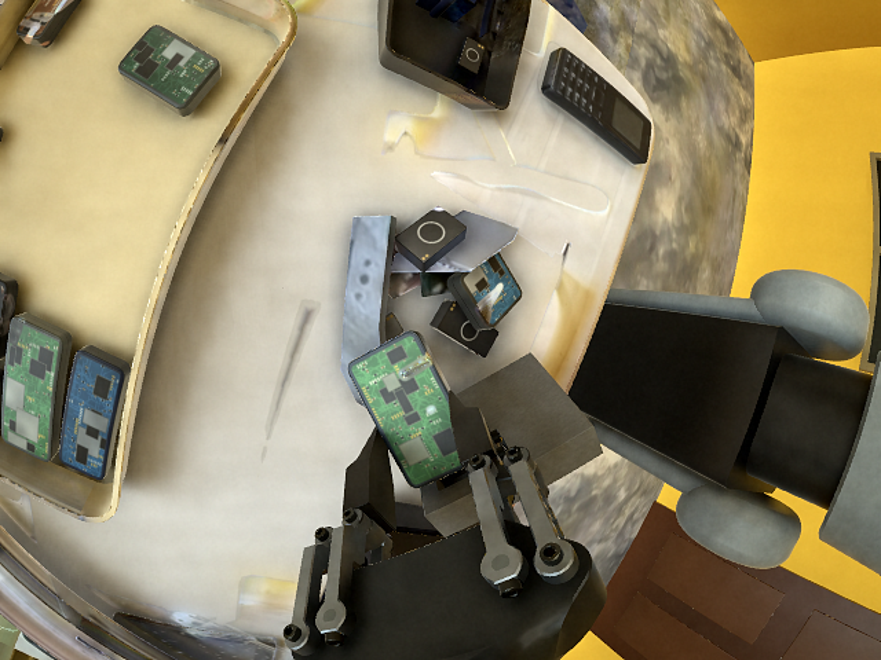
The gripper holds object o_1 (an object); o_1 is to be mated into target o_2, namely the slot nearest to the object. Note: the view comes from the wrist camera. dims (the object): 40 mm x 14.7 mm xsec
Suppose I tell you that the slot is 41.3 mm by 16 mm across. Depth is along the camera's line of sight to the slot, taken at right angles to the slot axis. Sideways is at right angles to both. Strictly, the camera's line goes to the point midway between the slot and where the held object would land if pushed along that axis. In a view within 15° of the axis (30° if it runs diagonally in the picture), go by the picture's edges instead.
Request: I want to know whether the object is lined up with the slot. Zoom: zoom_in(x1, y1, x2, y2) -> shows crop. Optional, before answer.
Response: zoom_in(310, 320, 550, 560)
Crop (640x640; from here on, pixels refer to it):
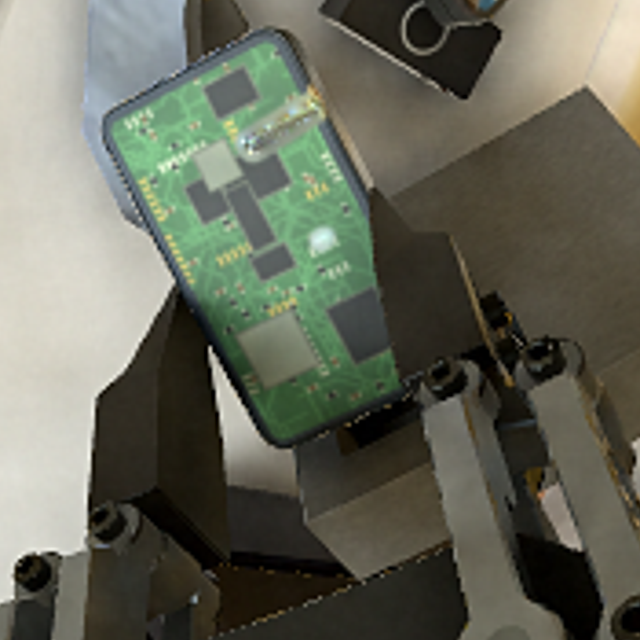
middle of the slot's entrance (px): [428, 382]
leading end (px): [368, 405]
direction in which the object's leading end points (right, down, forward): [0.46, 0.88, -0.06]
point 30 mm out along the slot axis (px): [356, 278]
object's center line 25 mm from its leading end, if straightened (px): [304, 320]
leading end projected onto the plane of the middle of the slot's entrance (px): [378, 417]

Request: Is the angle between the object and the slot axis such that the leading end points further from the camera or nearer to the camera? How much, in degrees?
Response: 25.6 degrees nearer

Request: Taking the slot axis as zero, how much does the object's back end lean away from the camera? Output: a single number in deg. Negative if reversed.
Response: 25.6

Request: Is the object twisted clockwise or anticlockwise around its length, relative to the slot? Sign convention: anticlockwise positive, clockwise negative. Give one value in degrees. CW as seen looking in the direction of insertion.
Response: -2.1
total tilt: 26.6 degrees
